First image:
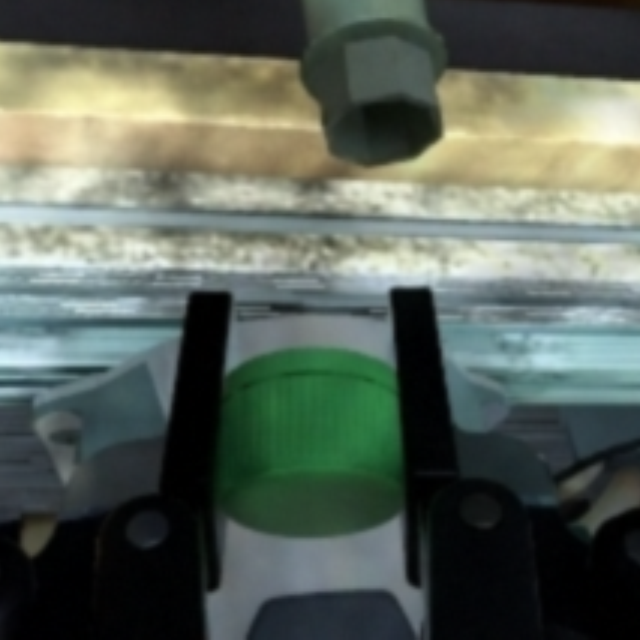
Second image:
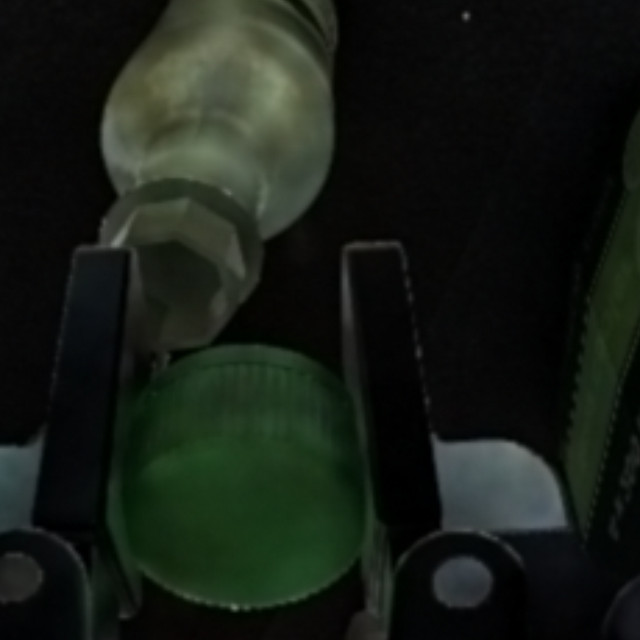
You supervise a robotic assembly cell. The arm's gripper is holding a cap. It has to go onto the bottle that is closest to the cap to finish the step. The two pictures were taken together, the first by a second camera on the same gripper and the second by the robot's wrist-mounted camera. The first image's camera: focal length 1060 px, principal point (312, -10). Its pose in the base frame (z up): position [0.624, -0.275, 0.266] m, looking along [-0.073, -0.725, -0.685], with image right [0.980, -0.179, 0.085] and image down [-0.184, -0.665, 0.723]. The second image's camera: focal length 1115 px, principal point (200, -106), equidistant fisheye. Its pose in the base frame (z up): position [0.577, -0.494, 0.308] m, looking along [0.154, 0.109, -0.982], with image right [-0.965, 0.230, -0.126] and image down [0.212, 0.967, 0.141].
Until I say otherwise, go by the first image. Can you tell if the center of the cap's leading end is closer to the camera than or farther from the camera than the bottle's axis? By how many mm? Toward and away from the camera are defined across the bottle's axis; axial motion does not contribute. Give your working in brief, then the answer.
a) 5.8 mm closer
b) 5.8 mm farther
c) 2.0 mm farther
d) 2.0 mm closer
The first image: leading end at (311, 390), bottle at (384, 132)
The second image: leading end at (246, 437), bottle at (166, 292)
Let g be the gap along the axis, d the offset away from the first image's camera, and s the offset to the right in the first image
s ≈ -15.9 mm
In the first image it looks 34.4 mm out along the axis: 0.82 g + 0.58 d + 0.03 s = 34.4
In the second image it looks 13.3 mm out along the axis: 0.5 g - 0.79 d + 0.36 s = 13.3
Solving: g = 41.1 mm, d = 2.0 mm
Answer: c
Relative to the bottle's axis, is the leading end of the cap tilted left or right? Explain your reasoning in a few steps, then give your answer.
Leading end at (311, 390)
10 mm back along its center line: (313, 462)
If it were straight, that would be at (318, 463)
The difference has a component of 4.4 px left
At about 7.39 px/mm, that's 4.4 / 7.39 = 0.6 mm
Its tail end leans asin(0.6 / 10) = 3° that way, so its leading end points right
Answer: Right
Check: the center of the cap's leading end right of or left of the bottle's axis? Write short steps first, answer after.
Leading end at (311, 390), bottle at (384, 132)
Gap along the axis ≈ 41.2 mm
Pushed straight on, it lands at (291, 150)
Its miss has a component of 94.6 px left
Scale that way ≈ 5.96 px/mm
Offset = 94.6 / 5.96 = 15.9 mm
Answer: Left
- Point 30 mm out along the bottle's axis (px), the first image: (410, 297)
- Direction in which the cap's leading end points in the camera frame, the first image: [-0.02, -0.70, 0.72]
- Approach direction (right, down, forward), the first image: [-0.09, -0.72, 0.69]
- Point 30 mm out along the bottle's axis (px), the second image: (129, 404)
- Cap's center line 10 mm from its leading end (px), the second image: (243, 494)
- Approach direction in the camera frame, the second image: [0.13, -0.14, 0.98]
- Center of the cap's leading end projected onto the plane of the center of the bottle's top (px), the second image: (271, 273)
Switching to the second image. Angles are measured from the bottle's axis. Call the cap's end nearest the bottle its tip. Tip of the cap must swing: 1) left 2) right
2
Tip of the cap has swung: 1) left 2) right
1
